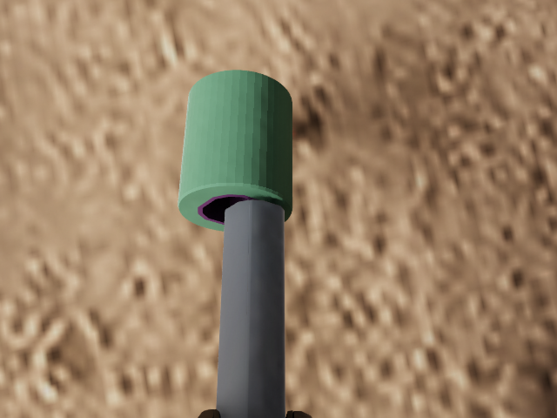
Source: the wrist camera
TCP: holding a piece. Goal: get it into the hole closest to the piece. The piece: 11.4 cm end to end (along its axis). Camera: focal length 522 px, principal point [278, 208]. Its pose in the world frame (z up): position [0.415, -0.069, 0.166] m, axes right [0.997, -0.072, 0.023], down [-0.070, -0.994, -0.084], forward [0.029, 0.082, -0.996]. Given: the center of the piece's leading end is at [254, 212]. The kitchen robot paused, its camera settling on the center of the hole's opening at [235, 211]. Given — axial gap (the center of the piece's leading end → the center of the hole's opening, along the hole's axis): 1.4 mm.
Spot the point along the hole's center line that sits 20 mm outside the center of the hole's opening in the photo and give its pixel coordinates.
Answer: [231, 303]
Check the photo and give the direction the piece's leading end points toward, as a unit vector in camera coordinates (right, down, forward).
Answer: [0.00, -0.91, 0.41]
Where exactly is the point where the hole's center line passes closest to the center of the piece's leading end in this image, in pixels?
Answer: [235, 217]
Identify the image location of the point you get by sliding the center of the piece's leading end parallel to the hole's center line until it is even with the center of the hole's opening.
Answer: [254, 206]
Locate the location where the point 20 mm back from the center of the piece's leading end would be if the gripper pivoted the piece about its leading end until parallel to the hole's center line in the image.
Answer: [251, 307]
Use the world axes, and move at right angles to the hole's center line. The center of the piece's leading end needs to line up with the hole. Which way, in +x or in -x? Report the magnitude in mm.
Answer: 4.2 mm -x
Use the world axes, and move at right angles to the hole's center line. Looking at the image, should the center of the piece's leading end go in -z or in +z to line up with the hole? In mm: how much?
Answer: 2.6 mm -z
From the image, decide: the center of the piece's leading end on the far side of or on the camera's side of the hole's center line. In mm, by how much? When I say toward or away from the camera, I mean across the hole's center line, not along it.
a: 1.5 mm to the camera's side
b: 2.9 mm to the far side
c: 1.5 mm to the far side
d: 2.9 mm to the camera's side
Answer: d
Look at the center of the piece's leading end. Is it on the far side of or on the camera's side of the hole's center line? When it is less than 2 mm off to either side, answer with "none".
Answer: Camera's side
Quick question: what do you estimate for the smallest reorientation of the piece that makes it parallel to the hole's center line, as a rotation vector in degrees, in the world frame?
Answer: [-1, 0, -1]
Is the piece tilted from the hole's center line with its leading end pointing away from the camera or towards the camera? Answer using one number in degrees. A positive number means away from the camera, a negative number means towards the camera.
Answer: -0.6
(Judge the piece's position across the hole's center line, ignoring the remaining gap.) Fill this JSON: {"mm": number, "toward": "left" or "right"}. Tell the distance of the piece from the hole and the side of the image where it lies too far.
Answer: {"mm": 4.0, "toward": "right"}
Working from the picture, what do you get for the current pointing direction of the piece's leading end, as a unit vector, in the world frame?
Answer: [0.08, 0.94, -0.33]
